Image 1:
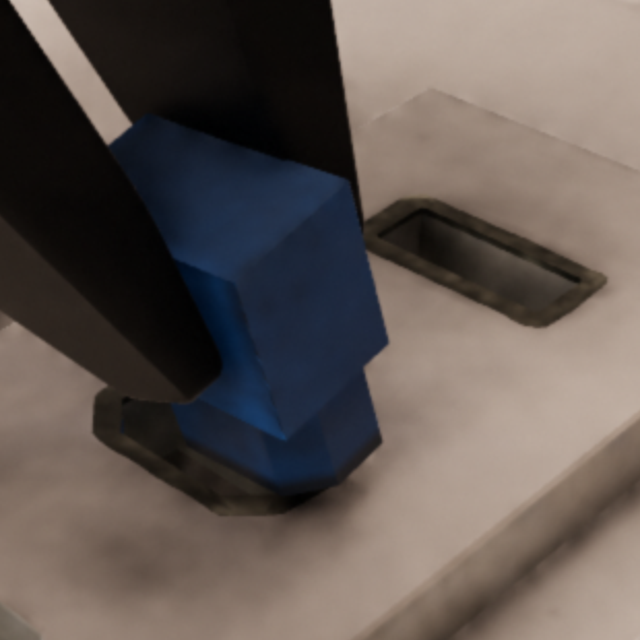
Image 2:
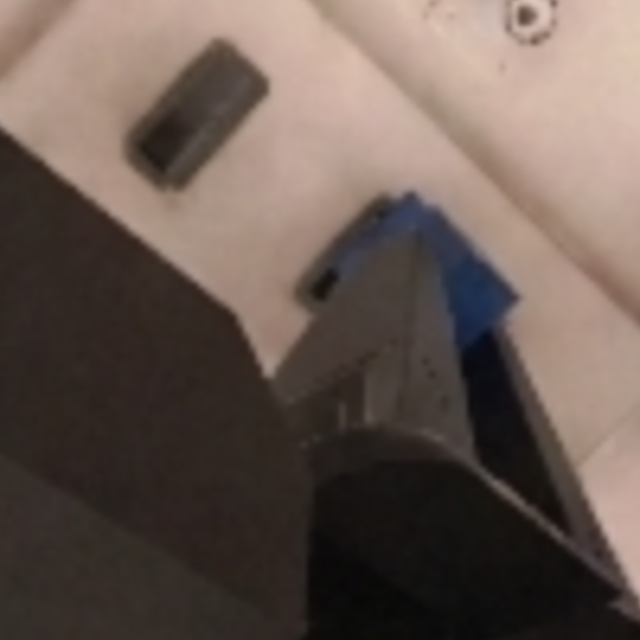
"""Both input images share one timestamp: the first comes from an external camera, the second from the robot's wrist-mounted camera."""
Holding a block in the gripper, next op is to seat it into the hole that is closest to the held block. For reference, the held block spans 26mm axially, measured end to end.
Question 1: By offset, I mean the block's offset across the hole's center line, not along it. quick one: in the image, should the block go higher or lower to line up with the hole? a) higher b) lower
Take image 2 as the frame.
b

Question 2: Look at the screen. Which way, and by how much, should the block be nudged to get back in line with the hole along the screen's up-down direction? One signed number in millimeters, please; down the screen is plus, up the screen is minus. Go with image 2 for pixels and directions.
+5.0 mm

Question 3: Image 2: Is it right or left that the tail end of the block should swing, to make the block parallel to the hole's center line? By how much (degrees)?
5° left

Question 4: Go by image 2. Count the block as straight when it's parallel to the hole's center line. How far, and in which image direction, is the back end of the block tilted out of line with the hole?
5° to the right

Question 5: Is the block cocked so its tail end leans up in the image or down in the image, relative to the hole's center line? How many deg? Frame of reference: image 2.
14° down

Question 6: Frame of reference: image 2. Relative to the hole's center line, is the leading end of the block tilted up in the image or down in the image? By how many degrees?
14° up
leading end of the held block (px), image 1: (269, 437)
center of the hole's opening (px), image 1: (209, 436)
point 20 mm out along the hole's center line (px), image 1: (208, 236)
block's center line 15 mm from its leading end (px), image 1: (224, 301)
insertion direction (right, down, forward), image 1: [0.05, 0.74, 0.67]
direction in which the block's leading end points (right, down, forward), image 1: [0.30, 0.66, 0.69]
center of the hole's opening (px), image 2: (366, 270)
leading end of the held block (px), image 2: (388, 243)
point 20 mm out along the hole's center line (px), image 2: (395, 304)
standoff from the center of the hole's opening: 2.3 mm
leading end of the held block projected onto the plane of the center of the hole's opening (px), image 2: (384, 239)
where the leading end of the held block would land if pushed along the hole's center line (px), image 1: (268, 458)

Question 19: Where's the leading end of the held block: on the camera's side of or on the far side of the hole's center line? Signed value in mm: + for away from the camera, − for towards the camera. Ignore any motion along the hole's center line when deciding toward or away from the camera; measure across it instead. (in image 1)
-3.0

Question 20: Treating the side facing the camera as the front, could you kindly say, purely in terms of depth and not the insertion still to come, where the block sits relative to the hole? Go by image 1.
In front of it
